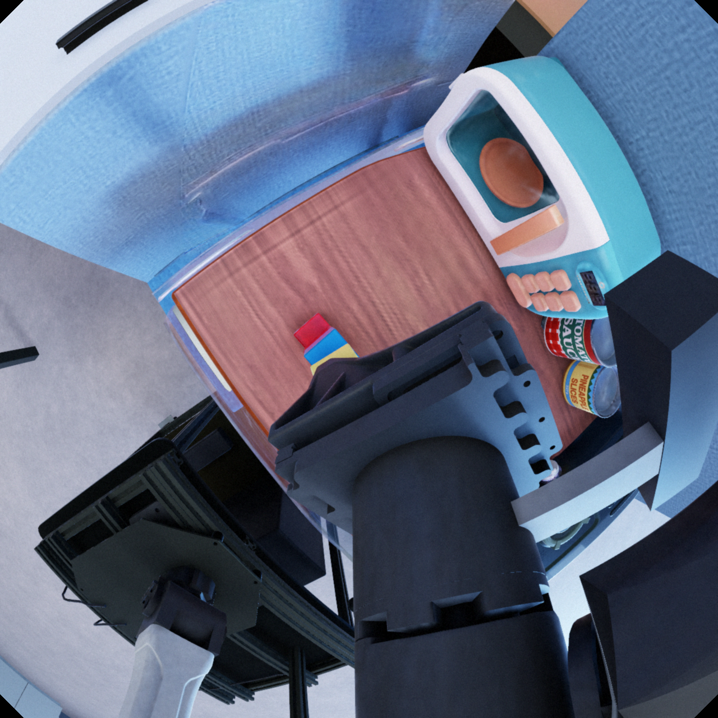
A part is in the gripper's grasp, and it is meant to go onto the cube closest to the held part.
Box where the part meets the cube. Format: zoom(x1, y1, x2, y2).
zoom(300, 330, 420, 450)
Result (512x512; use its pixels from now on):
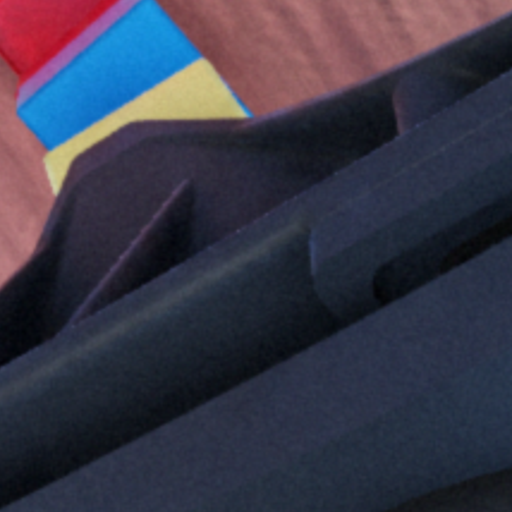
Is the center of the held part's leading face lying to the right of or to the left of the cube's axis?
right
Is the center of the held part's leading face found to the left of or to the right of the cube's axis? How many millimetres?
right, 4 mm
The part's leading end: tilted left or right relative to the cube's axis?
left
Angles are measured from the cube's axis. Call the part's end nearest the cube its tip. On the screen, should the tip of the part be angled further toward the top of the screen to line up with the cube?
No
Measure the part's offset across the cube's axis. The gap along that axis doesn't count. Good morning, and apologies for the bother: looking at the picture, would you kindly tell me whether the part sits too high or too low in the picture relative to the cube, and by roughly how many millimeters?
Too low, by 8 mm
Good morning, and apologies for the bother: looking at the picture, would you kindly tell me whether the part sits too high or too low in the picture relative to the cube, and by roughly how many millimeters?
Too low, by 8 mm
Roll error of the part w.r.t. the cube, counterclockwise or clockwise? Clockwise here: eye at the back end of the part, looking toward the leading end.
clockwise
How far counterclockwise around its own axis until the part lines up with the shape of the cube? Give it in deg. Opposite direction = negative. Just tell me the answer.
8
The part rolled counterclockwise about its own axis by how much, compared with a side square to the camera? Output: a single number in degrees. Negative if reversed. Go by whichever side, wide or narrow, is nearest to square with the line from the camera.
5
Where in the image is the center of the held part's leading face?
(171, 179)
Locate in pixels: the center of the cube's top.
(140, 120)
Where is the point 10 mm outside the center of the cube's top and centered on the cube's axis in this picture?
(145, 129)
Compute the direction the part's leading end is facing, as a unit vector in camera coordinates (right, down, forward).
[-0.27, -0.38, 0.89]
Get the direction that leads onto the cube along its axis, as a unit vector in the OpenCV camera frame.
[-0.15, -0.14, 0.98]
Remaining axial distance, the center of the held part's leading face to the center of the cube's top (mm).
Hard to tell from nearly end-on: roughly 0 to 19 mm. A look from the side would help.
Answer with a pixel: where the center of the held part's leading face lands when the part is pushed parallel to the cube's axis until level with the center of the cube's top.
(165, 167)
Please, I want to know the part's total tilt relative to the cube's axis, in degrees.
16°
